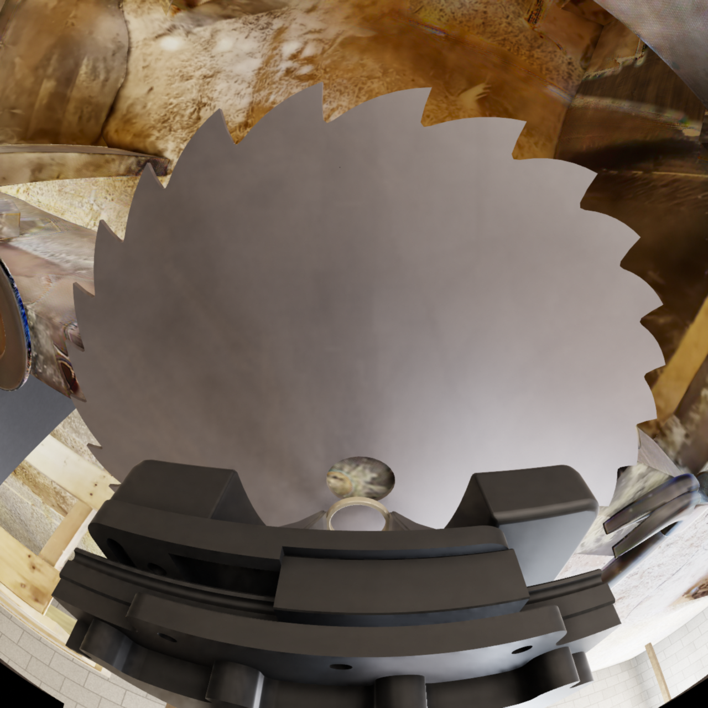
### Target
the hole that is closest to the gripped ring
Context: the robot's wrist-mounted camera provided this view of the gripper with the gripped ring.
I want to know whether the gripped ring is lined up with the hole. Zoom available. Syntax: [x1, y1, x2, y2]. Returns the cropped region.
[300, 410, 480, 590]
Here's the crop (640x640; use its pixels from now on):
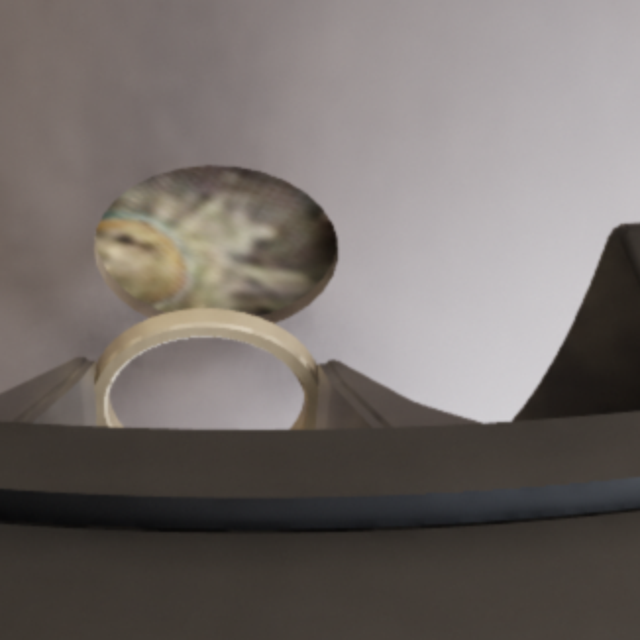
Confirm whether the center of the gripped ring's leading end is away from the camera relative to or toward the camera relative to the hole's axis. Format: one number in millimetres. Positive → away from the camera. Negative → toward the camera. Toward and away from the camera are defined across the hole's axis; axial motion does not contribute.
19.8
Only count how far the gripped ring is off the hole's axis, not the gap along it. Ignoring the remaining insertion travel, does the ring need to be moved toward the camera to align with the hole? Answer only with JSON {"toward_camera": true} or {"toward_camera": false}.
{"toward_camera": true}
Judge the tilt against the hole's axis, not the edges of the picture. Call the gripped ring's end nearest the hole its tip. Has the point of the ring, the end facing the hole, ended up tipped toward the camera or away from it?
Away from it
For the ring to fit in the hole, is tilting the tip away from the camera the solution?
No
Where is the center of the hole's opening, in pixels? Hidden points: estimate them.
[216, 255]
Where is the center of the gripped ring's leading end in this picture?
[206, 394]
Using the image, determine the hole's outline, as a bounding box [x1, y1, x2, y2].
[94, 165, 338, 332]
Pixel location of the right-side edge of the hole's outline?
[339, 257]
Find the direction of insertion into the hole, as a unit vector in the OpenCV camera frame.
[0.04, -0.42, 0.91]
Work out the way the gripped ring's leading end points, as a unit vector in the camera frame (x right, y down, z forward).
[0.02, -0.27, 0.96]
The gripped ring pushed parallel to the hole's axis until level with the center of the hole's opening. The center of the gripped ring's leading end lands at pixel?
[208, 354]
